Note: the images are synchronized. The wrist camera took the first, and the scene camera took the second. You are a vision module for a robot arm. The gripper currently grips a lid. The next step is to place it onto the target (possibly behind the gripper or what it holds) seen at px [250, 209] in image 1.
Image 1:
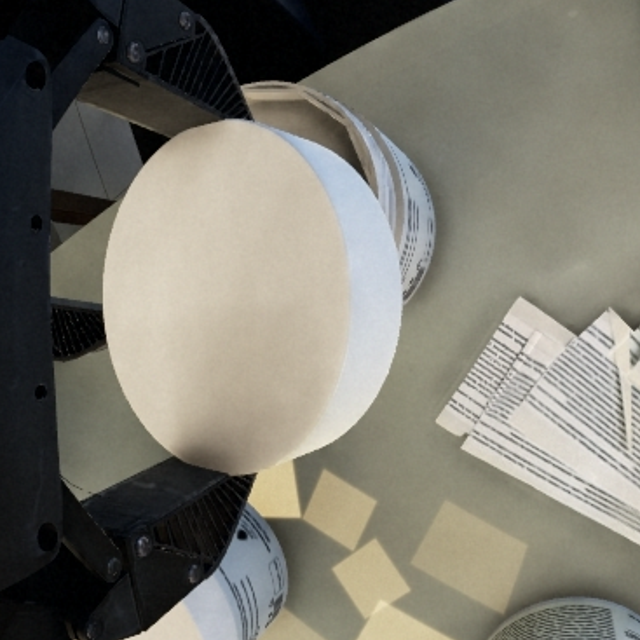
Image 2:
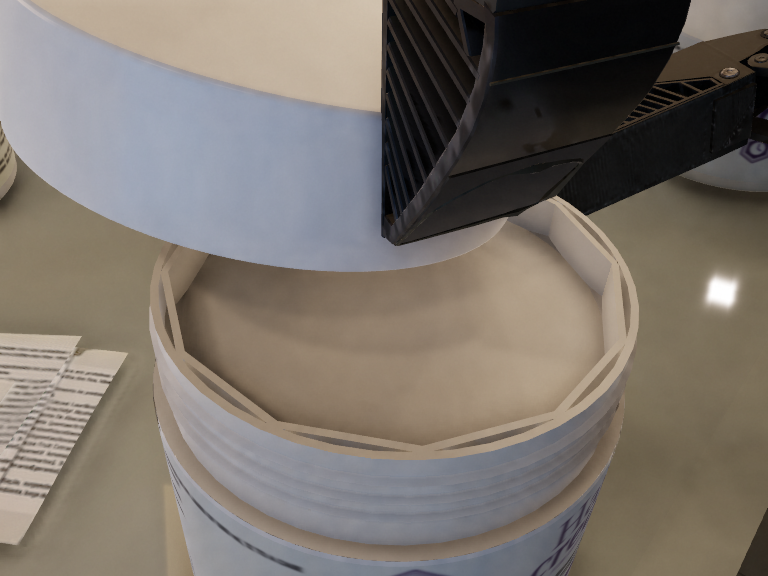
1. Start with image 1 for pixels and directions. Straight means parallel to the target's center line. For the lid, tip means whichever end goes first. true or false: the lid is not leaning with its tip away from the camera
true
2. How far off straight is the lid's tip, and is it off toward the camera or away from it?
13°, toward the camera
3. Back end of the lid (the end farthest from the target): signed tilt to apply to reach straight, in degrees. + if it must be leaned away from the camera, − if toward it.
-13°
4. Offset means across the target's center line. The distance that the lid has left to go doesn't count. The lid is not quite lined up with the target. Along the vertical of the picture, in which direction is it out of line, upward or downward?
Downward
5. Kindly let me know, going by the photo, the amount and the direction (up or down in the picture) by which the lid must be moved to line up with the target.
Up, 28 mm
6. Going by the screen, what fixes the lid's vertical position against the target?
Bring it higher
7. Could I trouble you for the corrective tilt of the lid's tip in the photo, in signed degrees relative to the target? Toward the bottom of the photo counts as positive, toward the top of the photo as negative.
+2°
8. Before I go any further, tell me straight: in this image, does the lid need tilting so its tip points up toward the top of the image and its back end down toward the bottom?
No
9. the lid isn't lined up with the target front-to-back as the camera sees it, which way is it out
forward, toward the camera
